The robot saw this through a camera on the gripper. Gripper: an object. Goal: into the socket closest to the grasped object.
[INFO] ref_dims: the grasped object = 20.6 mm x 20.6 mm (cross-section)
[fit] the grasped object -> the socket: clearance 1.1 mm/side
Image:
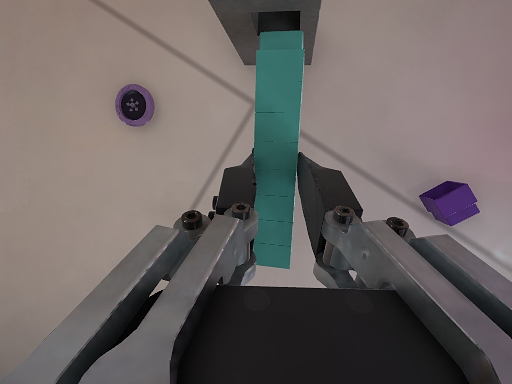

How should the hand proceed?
Tilt the object's rear end 5° closer to the camera, pivoting on its leading end. Move the object 3.3 mm left and 8.9 mm farther from the camera. Then push it straight in.

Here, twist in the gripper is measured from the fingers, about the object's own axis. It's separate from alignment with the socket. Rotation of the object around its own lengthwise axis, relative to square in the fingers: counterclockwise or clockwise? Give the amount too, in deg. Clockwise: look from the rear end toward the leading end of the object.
10° counterclockwise
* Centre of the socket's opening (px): (276, 24)
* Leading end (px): (282, 38)
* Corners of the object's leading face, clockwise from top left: (259, 31), (303, 29), (303, 44), (265, 45)
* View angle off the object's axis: 72°
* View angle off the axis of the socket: 65°
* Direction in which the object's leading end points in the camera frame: [0.03, -0.97, -0.24]
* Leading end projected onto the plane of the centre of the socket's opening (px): (284, 14)
